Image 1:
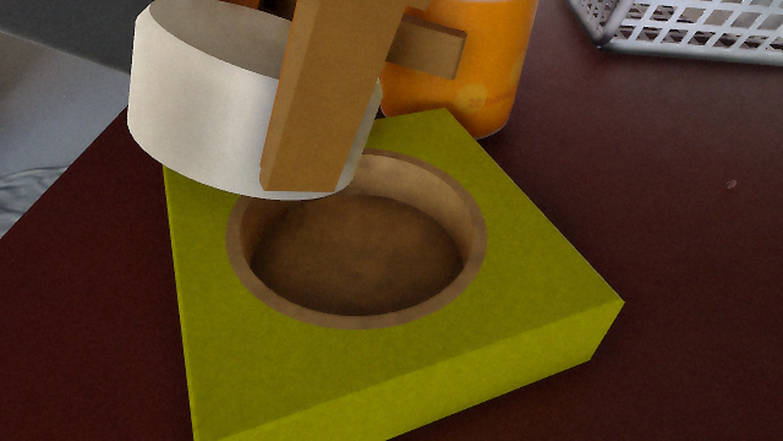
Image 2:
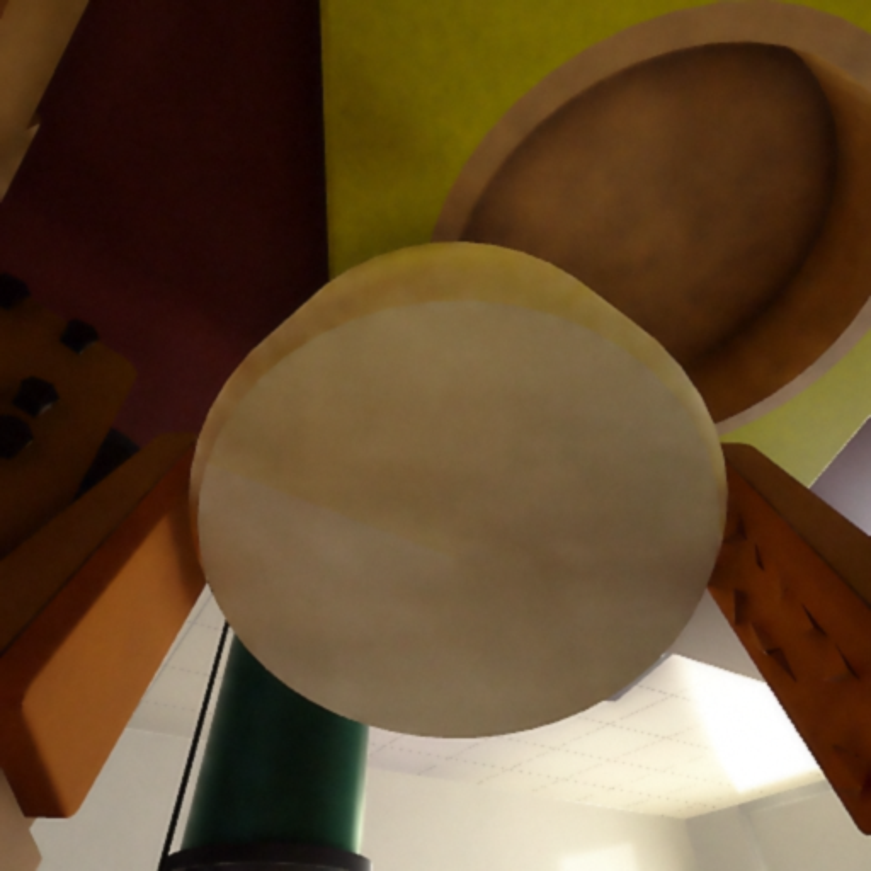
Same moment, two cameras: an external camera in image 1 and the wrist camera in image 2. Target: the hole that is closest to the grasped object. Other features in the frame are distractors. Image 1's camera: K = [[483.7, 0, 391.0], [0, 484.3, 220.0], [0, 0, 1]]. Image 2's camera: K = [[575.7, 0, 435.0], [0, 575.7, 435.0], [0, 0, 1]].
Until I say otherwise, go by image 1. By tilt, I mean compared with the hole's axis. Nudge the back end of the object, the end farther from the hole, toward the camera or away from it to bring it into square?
Toward the camera
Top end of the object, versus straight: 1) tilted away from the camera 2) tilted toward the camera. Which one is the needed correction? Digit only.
2
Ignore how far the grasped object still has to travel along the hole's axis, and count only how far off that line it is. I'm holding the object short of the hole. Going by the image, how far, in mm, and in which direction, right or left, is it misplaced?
22.9 mm, left
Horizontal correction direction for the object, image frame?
right
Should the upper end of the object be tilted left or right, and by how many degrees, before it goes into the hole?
Left, 19 degrees
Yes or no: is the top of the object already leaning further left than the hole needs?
no
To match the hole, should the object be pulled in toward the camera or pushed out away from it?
Pulled in
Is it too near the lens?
No
